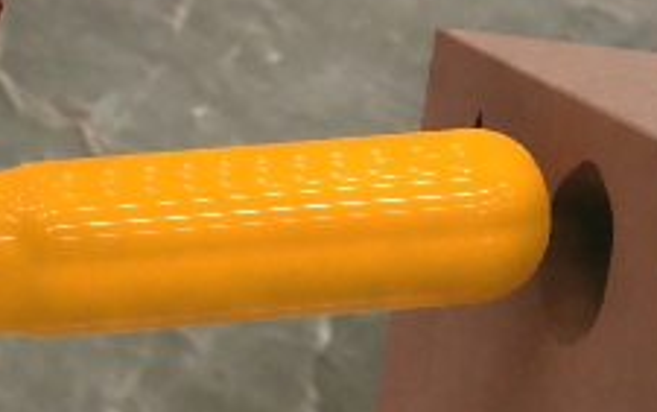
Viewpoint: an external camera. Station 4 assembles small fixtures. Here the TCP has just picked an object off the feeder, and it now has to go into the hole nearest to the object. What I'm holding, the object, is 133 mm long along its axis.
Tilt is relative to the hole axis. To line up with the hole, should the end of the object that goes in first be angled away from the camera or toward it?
away
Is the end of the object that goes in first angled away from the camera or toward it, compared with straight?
toward
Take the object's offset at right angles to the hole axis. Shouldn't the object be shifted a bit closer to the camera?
Yes
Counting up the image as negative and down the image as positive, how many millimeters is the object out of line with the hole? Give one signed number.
-4 mm
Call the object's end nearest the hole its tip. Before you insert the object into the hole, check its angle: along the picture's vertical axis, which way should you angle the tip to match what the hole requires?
Down
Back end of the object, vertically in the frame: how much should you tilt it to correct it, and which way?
10°, up
